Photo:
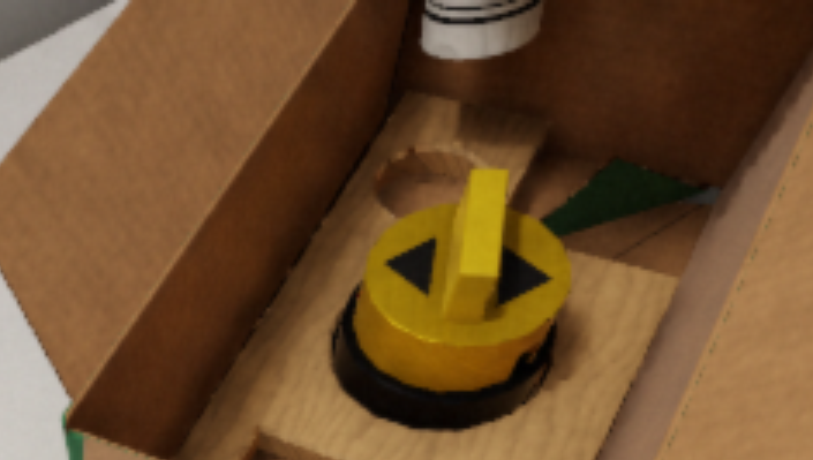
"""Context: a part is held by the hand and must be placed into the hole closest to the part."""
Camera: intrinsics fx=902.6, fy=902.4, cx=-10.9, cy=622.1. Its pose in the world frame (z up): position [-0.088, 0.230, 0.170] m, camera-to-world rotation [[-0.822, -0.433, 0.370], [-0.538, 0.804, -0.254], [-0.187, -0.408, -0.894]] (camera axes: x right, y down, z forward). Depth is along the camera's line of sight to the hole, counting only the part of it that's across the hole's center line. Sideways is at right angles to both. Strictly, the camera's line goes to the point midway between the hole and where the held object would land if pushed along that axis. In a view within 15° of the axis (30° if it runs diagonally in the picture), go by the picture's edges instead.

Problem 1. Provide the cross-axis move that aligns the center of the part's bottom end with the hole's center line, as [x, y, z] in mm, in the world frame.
[-2.9, 18.7, 0.0]
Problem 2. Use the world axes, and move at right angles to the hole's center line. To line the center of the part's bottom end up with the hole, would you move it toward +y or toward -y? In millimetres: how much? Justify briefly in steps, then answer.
Move to the right ≈ -0.8 mm, along [-0.98, -0.19, 0.00]
Move away from the viewer ≈ -18.9 mm, along [0.19, -0.98, 0.00]
y: -0.8 × -0.19 + -18.9 × -0.98 = 18.7 mm
Answer: +y, 18.7 mm
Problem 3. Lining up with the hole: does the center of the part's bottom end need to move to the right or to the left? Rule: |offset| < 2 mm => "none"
none
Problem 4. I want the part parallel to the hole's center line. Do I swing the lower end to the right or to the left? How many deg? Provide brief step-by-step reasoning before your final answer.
Lower end at (478, 35)
10 mm back along its center line: (483, 1)
If it were straight, that would be at (488, 4)
The difference has a component of 5.4 px to the left
At about 3.43 px/mm, that's 5.4 / 3.43 = 1.6 mm
Its top leans asin(1.6 / 10) = 9° that way, so its lower end points to the right
Answer: left, 9°
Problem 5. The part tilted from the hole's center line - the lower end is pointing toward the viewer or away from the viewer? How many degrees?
toward, 12°
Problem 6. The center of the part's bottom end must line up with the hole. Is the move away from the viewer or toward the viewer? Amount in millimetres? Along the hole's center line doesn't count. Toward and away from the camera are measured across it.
toward, 18.9 mm
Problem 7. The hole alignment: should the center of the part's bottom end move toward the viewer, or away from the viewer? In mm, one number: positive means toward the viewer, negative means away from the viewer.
18.9
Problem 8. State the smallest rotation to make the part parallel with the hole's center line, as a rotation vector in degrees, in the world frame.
[-10, -11, 0]
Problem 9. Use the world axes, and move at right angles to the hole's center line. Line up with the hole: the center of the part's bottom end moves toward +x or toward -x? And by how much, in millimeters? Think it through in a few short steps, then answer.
Move to the right ≈ -0.8 mm, along [-0.98, -0.19, 0.00]
Move away from the viewer ≈ -18.9 mm, along [0.19, -0.98, 0.00]
x: -0.8 × -0.98 + -18.9 × 0.19 = -2.8 mm
Answer: -x, 2.8 mm
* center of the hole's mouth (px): (431, 183)
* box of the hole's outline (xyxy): [374, 145, 491, 224]
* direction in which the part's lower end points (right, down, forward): [0.25, 0.61, 0.75]
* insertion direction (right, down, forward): [0.19, 0.41, 0.89]
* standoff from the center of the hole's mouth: 41.3 mm
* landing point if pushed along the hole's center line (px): (445, 147)
